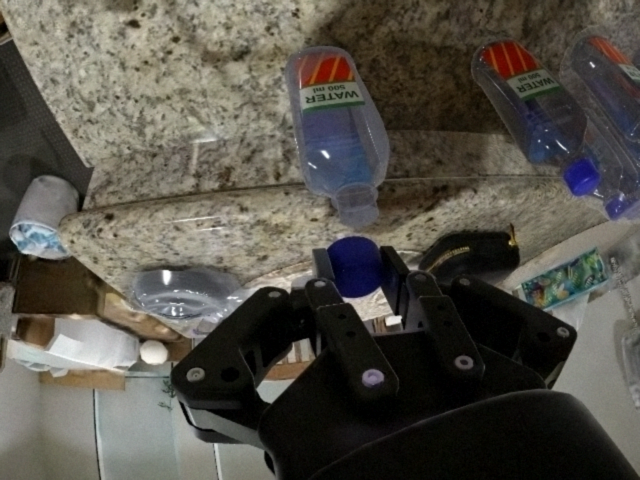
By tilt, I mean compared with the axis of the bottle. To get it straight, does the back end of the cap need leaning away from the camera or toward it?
Away from the camera
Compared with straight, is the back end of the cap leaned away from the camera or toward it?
Toward the camera
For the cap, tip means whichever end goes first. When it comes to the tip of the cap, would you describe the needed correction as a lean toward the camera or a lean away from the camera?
Toward
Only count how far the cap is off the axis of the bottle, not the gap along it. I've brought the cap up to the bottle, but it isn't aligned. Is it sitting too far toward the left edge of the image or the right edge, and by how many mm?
The left edge, 9.9 mm
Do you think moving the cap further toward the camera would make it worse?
Yes
